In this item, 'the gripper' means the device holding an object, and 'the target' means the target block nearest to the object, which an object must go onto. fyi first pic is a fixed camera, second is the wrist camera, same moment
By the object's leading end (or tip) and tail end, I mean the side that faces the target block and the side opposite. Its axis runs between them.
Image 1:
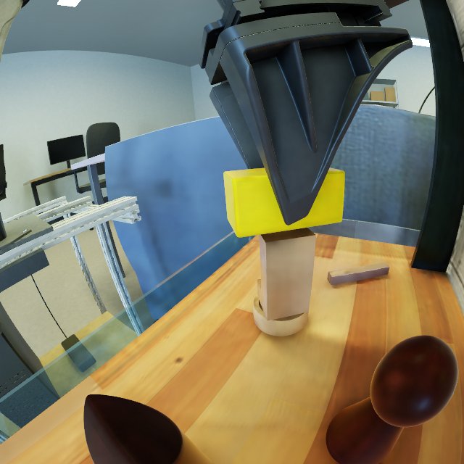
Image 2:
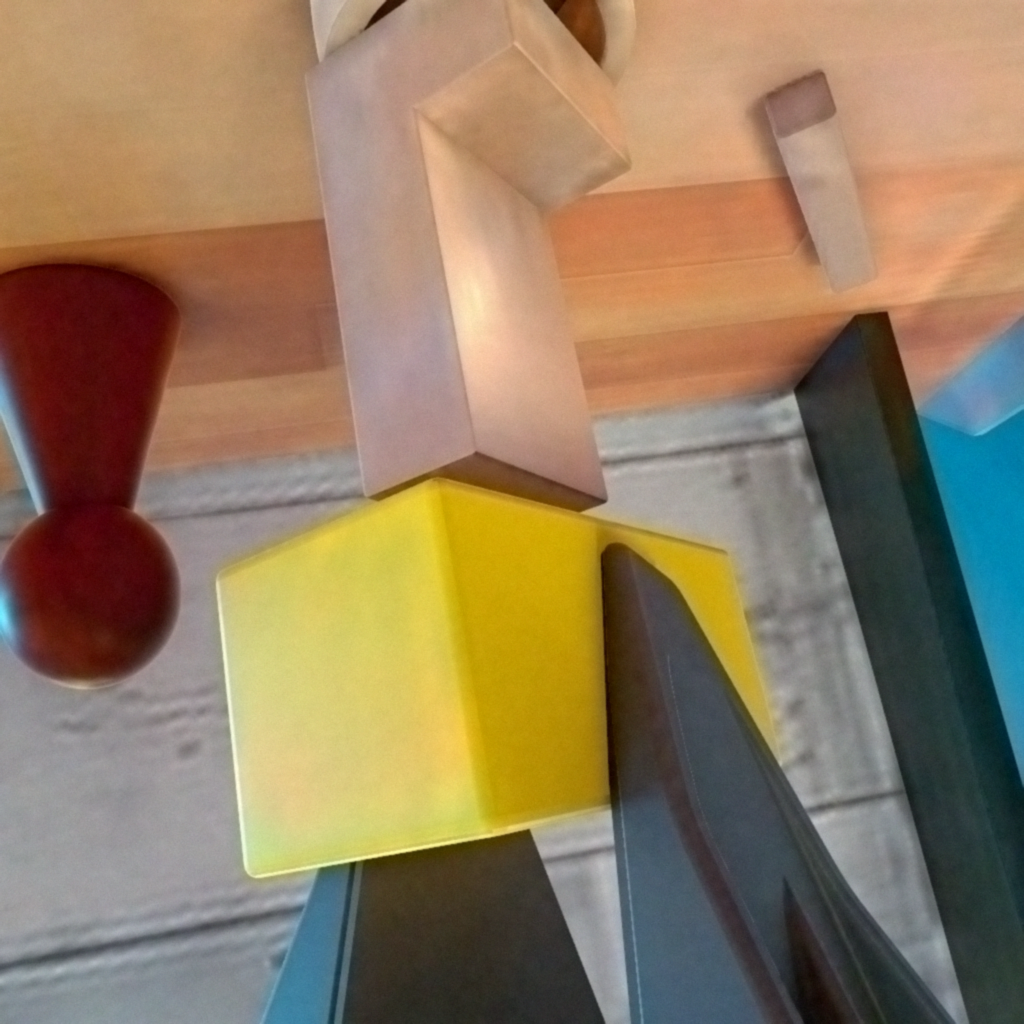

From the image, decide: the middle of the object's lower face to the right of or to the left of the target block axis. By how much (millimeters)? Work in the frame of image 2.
left, 0.1 mm
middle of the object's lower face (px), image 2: (508, 557)

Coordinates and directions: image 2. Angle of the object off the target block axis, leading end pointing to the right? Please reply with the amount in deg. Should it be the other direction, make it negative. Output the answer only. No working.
0
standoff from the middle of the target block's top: 7.3 mm
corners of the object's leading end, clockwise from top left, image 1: (227, 219), (317, 208), (343, 222), (237, 238)
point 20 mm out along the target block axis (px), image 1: (286, 198)
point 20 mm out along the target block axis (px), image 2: (530, 671)
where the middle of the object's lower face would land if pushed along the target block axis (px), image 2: (497, 497)
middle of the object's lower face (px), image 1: (284, 220)
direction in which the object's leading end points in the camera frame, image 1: [0.08, 0.92, 0.38]

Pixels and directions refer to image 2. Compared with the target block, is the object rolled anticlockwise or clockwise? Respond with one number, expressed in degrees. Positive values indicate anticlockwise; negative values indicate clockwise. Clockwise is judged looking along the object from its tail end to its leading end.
+2

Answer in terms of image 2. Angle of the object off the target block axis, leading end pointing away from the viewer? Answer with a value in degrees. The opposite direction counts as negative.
-1

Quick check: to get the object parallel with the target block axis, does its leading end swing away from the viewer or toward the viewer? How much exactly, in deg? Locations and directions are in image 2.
away, 1°
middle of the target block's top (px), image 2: (499, 501)
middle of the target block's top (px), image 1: (287, 232)
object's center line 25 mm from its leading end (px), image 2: (551, 784)

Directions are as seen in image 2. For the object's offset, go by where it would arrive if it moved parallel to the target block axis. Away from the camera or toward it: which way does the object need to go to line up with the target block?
away

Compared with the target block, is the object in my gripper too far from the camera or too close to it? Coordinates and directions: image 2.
It's too close to the camera.
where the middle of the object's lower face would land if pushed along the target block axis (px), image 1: (284, 232)
